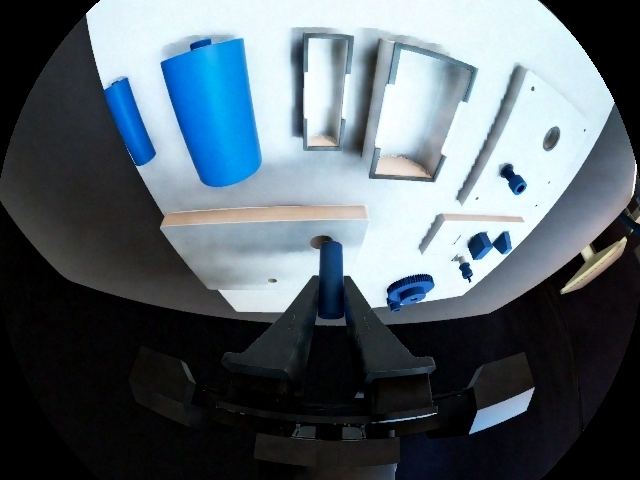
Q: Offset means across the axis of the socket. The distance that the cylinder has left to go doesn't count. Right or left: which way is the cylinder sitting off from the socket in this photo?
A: right
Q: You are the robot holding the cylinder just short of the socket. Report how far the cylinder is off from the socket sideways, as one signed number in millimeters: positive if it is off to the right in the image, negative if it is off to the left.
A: +6.5 mm
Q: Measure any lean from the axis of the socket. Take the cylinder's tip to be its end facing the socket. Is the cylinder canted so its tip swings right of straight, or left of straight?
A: Right
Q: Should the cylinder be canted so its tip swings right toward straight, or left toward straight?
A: Left
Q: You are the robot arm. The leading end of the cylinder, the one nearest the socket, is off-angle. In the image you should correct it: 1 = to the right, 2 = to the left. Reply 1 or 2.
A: 2
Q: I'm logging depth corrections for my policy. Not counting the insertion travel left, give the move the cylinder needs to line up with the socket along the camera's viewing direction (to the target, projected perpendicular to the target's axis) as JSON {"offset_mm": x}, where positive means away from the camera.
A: {"offset_mm": 1.8}
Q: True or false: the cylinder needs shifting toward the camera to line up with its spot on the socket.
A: False
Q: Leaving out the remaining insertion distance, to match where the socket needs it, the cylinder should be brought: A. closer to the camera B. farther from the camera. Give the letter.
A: B
